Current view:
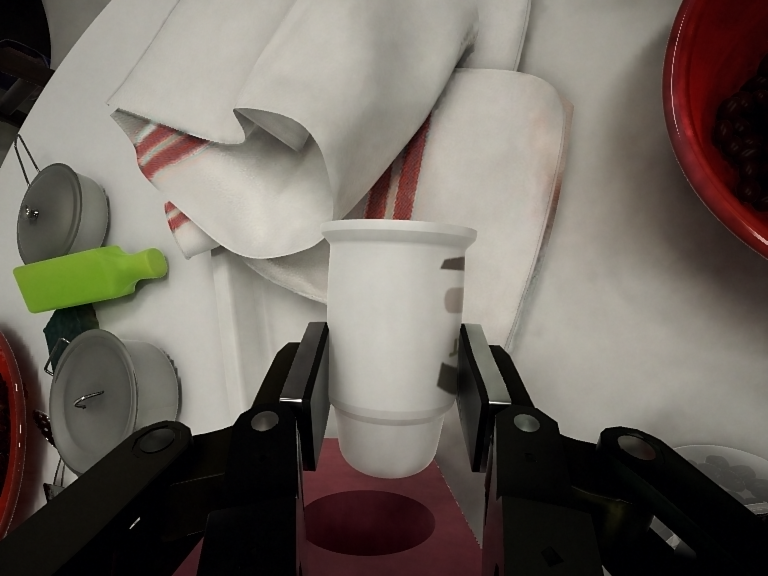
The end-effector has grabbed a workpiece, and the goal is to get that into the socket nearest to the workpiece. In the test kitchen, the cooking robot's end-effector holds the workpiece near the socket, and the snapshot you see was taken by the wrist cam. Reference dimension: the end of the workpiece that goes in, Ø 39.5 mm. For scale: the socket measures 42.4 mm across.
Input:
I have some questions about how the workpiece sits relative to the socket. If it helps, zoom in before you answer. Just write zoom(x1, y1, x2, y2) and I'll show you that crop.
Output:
zoom(190, 100, 660, 570)
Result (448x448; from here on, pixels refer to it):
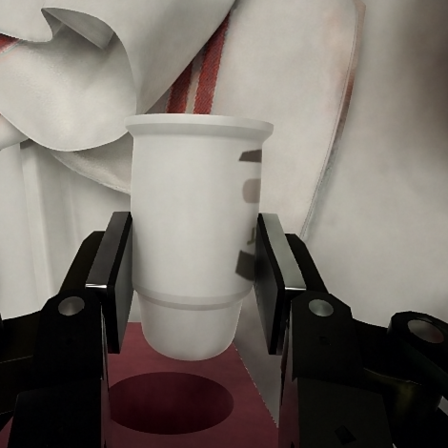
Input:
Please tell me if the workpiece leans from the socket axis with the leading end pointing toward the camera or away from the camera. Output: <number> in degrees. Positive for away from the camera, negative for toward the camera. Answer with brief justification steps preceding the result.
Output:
If it were straight, the workpiece would be seen about 72° from end-on
It's seen about 64° from end-on
Its back end leans 72 - 64 = 8° toward the camera, so its leading end points away from the camera
So: 8
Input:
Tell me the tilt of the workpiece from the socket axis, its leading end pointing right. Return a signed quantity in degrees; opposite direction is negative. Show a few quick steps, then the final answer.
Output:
Leading end at (187, 345)
50 mm back along its center line: (195, 189)
If it were straight, that would be at (191, 189)
The difference has a component of 2.9 px right
At about 3.08 px/mm, that's 2.9 / 3.08 = 0.9 mm
Its back end leans asin(0.9 / 50) = 1° that way, so its leading end points left
So: -1
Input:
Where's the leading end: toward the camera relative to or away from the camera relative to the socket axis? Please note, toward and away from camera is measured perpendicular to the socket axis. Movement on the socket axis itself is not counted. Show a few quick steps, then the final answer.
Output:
Leading end at (187, 345), socket at (168, 397)
Gap along the axis ≈ 17.7 mm
Pushed straight in, it lands at (186, 403)
Its miss has a component of 5.5 px toward the camera
Scale that way ≈ 1.48 px/mm
Offset = 5.5 / 1.48 = 3.7 mm
So: Toward
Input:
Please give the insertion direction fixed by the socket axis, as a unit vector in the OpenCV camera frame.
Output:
[-0.03, 0.99, -0.10]
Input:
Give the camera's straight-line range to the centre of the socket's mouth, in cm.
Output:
14.3 cm
